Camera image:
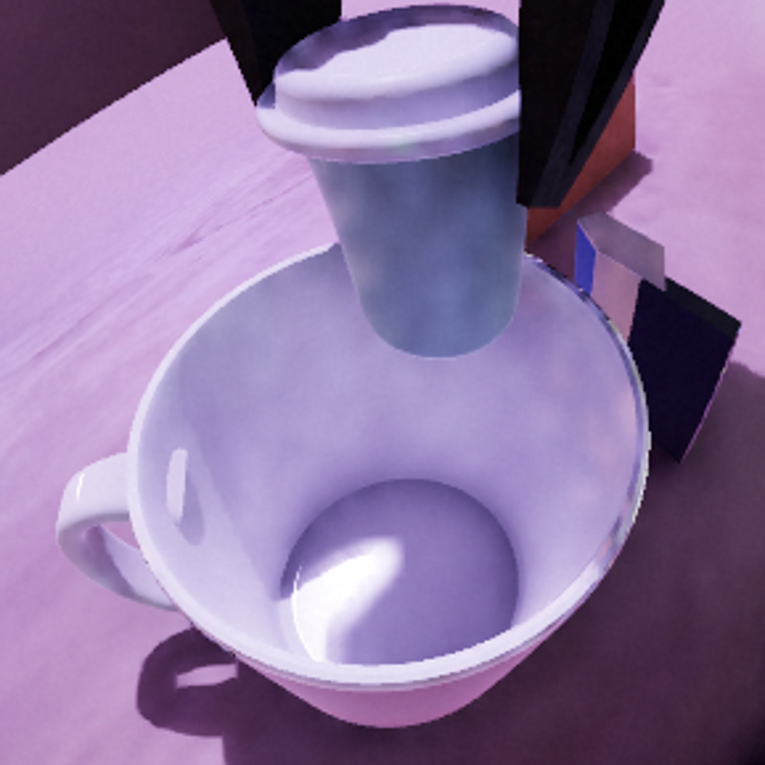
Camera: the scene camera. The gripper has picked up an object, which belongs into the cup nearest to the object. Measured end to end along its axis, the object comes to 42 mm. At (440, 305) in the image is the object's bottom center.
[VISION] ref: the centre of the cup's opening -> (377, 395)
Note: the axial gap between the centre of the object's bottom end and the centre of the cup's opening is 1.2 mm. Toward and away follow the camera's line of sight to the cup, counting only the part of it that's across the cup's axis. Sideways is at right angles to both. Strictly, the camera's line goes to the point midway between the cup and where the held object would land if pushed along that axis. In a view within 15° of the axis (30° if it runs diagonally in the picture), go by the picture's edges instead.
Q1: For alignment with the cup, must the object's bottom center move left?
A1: Yes

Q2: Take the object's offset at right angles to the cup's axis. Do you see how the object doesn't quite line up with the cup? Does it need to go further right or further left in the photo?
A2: It needs to go further left.

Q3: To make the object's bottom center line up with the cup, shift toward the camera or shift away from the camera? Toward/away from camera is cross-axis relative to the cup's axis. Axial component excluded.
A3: Toward

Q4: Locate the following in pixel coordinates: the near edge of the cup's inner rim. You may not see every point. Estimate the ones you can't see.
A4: (363, 668)

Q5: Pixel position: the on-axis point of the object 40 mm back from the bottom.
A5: (396, 49)

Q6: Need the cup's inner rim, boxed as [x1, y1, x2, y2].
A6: [135, 236, 635, 666]

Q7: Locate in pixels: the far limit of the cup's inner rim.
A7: (366, 239)

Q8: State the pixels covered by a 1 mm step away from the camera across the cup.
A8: 5.5

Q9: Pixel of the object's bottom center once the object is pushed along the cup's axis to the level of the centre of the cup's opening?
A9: (441, 310)
